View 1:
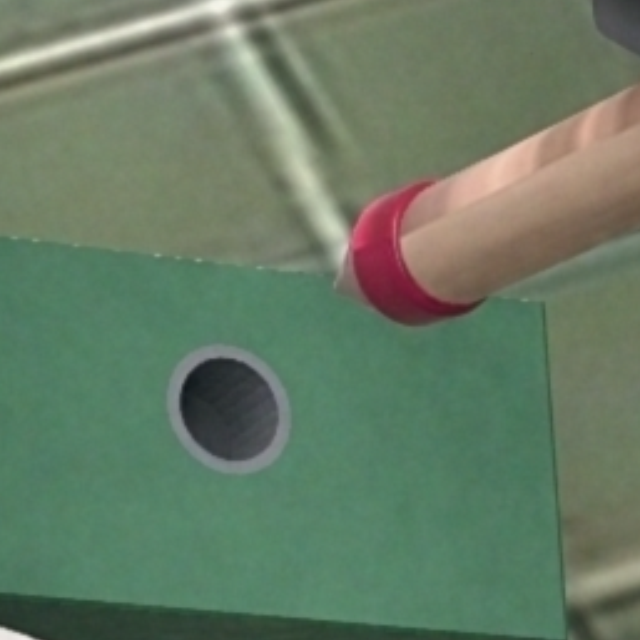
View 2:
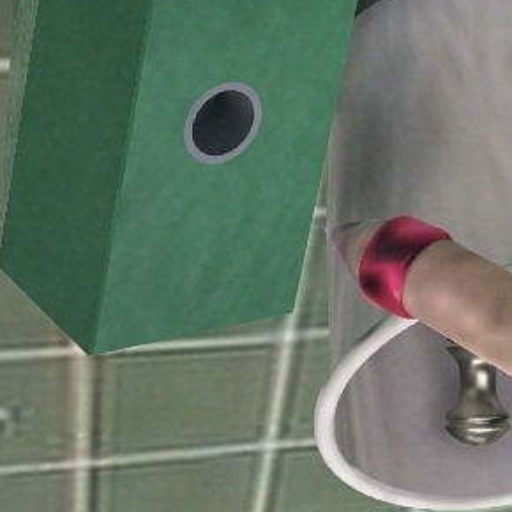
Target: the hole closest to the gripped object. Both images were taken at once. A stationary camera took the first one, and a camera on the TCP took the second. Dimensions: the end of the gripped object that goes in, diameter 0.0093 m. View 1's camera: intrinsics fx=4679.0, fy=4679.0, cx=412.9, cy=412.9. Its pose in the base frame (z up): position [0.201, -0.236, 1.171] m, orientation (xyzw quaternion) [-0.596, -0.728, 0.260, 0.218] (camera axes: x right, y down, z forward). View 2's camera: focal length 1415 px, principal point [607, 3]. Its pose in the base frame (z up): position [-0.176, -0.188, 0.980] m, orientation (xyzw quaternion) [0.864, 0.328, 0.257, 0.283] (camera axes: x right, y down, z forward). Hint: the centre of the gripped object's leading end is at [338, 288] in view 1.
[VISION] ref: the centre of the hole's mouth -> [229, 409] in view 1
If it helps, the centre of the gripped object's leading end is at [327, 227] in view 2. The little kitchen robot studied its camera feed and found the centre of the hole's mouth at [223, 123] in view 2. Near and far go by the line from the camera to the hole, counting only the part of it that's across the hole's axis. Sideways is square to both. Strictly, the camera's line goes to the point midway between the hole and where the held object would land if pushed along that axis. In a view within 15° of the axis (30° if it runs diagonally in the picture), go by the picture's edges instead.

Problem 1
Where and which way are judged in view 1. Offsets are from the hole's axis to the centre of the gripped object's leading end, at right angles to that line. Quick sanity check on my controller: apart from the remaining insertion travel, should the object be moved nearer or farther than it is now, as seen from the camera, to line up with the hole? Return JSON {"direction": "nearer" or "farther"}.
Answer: {"direction": "farther"}

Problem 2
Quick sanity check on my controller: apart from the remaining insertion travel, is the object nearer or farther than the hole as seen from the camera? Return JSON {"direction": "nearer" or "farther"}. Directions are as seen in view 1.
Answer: {"direction": "nearer"}

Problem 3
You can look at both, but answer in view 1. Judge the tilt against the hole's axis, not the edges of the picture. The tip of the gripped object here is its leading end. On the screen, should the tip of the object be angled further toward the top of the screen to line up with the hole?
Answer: No

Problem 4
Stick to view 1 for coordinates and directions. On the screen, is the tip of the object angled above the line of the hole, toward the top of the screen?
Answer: Yes
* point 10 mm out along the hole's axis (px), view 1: [275, 376]
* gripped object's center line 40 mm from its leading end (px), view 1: [571, 184]
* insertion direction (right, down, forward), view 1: [-0.46, 0.30, 0.83]
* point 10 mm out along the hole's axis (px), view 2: [261, 149]
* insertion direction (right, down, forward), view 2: [-0.71, -0.32, 0.63]
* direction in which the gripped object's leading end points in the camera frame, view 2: [-0.79, -0.29, 0.55]
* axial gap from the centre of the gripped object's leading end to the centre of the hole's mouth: 2.9 cm
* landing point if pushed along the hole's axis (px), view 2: [210, 142]
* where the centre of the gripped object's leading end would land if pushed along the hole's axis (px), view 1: [200, 390]
